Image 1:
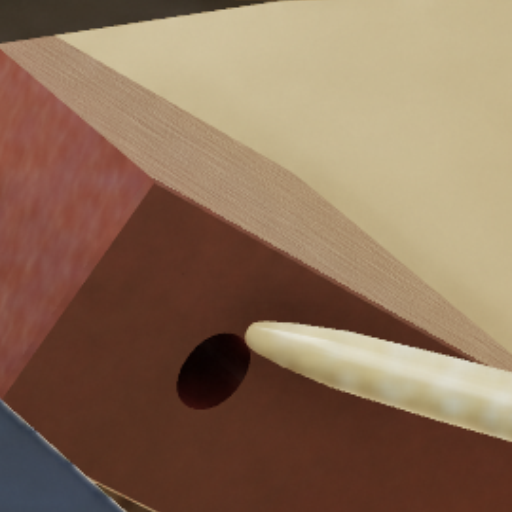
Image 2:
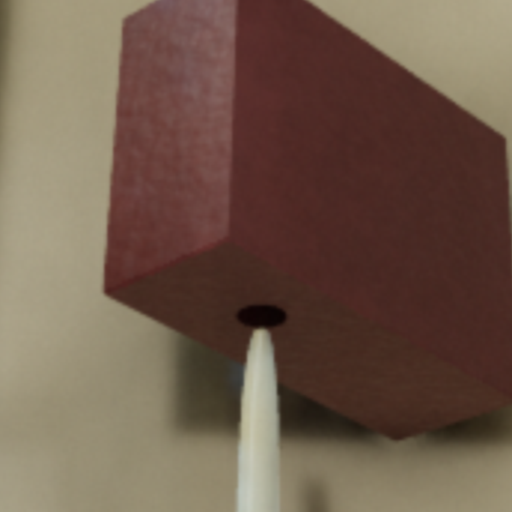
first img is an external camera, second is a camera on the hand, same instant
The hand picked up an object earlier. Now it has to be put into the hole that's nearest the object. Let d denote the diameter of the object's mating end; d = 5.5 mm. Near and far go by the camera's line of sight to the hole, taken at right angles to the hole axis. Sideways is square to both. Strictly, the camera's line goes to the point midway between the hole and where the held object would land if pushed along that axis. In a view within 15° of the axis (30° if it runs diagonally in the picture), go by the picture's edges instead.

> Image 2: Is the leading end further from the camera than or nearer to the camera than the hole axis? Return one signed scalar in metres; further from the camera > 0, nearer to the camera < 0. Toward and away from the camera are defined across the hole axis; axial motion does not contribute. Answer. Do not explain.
-0.009
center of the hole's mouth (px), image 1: x=213, y=371
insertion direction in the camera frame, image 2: [0.05, -0.86, 0.51]
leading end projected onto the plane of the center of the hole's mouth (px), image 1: x=209, y=296
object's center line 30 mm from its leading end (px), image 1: x=432, y=386
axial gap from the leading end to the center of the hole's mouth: 0.007 m
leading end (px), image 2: x=261, y=332
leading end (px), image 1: x=253, y=335
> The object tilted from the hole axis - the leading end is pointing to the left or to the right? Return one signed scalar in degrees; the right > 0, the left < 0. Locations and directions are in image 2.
0
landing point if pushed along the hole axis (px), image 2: x=262, y=290
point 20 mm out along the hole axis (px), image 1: x=340, y=482
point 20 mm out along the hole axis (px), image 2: x=258, y=434
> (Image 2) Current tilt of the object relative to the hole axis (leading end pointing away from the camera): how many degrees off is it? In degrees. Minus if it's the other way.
23
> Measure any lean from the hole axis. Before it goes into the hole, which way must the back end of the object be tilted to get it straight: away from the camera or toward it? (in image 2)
The back end must be tilted 23° away from the camera.
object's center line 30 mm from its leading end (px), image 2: x=258, y=474
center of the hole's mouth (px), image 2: x=261, y=316
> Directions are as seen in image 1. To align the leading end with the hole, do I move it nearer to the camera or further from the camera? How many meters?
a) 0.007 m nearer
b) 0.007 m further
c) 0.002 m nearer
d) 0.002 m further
b
